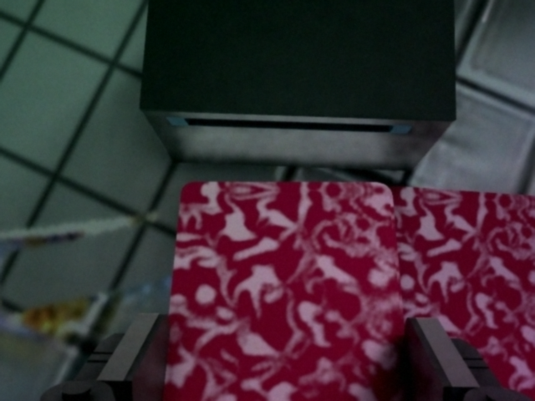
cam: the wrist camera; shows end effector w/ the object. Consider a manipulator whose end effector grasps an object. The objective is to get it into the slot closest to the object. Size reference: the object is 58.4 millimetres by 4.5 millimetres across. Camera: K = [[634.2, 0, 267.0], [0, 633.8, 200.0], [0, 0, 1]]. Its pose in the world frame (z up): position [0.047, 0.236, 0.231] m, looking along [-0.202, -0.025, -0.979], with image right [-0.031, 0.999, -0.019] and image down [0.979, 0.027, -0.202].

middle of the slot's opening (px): (288, 125)
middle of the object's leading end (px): (286, 185)
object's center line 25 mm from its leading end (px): (286, 266)
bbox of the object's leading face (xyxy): [185, 180, 386, 190]
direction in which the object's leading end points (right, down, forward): [0.02, -0.86, 0.51]
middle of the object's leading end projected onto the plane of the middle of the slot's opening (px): (289, 123)
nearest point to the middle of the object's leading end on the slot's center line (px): (286, 187)
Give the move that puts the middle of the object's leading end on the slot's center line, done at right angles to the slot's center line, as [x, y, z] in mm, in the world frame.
[0.0, -0.2, -2.1]
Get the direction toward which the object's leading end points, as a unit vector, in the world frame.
[-0.95, -0.01, -0.33]
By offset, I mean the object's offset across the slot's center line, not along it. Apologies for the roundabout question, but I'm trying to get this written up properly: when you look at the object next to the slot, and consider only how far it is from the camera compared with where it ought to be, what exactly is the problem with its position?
It's too close to the camera
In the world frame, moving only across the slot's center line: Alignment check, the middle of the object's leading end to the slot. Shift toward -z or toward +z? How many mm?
2 mm -z
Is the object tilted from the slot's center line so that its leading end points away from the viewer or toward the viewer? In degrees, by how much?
19° away
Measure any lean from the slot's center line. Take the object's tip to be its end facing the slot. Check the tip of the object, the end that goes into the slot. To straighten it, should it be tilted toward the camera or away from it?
Toward the camera
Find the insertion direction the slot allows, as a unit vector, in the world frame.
[-1.00, 0.01, 0.00]
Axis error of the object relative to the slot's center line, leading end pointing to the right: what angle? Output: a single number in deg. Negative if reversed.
-1
